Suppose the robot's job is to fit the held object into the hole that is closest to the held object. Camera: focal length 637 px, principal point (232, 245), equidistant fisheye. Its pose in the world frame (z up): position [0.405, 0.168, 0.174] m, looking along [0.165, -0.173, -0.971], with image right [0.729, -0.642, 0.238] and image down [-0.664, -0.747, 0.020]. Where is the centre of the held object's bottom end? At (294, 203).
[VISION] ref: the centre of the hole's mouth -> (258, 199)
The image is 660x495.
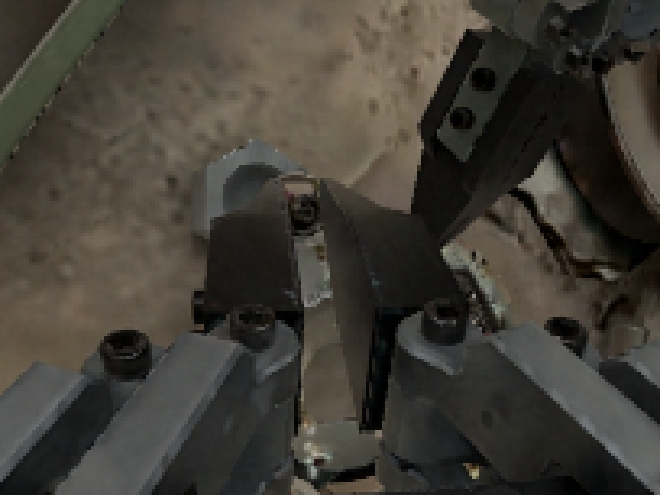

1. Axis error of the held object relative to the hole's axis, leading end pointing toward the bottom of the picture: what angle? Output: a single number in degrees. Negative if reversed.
-17
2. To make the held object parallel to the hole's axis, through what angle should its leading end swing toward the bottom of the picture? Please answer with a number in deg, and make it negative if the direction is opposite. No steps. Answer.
17
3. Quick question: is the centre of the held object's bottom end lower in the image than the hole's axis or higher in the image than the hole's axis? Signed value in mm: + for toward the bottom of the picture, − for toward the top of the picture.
2.3
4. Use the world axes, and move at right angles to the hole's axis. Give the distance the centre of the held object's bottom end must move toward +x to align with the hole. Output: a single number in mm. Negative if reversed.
0.0
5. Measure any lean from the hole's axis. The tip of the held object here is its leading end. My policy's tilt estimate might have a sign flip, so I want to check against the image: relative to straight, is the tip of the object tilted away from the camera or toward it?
The tip is tilted away from the camera.
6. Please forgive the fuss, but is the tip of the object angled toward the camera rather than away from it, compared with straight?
No
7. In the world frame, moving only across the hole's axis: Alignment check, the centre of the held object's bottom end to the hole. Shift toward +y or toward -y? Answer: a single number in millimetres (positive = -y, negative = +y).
-2.7
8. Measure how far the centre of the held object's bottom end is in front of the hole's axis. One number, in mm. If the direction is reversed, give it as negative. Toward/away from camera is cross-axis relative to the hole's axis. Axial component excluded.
-1.4
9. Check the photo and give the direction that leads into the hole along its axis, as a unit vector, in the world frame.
[0.00, 0.00, -1.00]
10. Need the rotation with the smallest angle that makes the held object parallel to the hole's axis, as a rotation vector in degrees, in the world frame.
[-8, 20, 0]
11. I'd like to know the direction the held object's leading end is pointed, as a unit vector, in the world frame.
[0.34, 0.14, -0.93]
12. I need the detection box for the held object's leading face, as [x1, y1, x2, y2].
[261, 171, 327, 234]
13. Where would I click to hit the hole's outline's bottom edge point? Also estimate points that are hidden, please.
(264, 236)
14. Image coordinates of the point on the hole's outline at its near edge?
(222, 205)
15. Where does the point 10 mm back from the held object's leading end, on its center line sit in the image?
(302, 217)
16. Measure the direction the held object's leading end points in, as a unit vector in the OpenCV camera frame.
[-0.06, -0.35, 0.94]
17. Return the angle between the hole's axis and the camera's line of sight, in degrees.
16°
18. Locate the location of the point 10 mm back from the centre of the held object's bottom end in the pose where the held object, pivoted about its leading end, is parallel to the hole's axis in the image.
(310, 201)
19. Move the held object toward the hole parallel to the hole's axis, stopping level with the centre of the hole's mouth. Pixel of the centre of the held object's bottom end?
(265, 207)
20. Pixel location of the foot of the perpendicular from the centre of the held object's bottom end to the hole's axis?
(286, 194)
